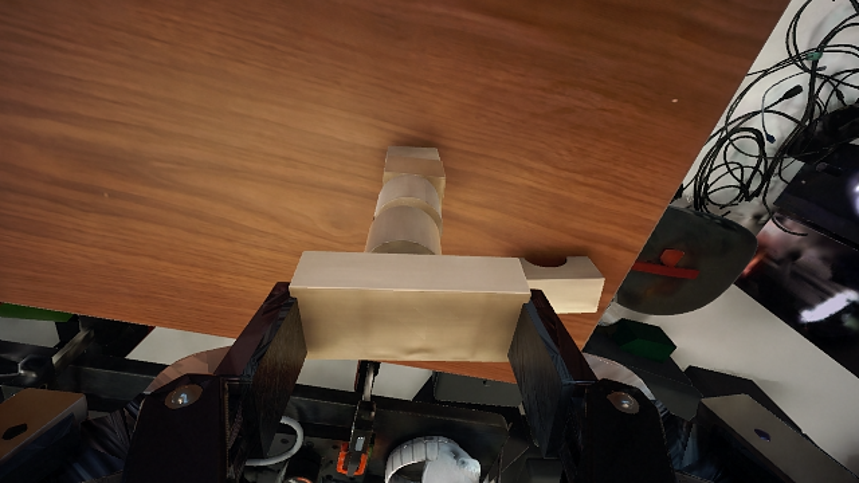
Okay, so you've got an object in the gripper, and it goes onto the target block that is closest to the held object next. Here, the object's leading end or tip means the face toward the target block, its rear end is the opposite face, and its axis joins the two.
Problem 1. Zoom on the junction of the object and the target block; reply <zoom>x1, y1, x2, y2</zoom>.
<zoom>260, 100, 590, 430</zoom>
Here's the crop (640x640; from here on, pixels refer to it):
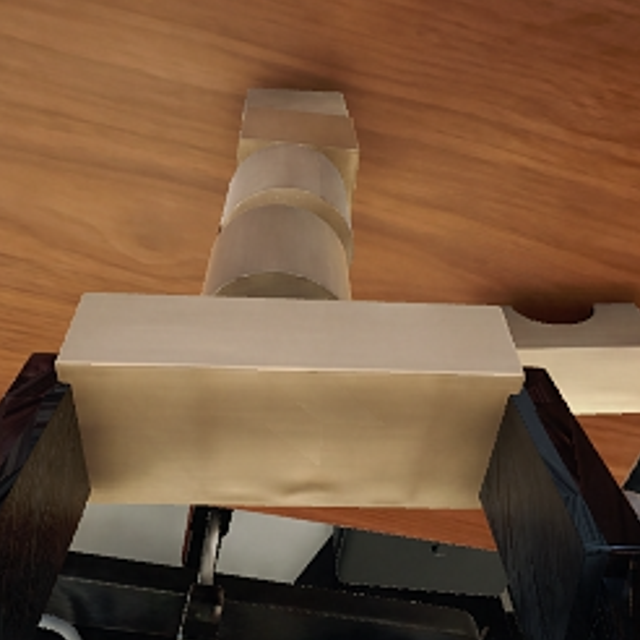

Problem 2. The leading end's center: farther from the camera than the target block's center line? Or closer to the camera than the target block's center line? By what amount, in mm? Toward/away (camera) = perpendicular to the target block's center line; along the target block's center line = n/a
Closer, 4.4 mm

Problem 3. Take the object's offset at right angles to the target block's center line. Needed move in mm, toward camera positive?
-4.4 mm

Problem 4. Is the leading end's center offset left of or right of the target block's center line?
Right

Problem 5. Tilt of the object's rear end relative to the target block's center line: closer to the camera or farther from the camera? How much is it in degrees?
Farther, 8°

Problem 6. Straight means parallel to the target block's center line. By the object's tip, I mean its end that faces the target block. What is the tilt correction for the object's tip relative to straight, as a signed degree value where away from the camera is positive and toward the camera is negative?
+8°
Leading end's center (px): (292, 369)
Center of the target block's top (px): (275, 344)
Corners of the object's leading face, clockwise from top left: (82, 289), (501, 303), (466, 434), (105, 427)
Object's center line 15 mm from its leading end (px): (291, 445)
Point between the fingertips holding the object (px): (291, 399)
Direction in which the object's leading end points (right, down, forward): [-0.03, -0.60, 0.80]
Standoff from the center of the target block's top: 13.2 mm
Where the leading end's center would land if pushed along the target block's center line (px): (292, 323)
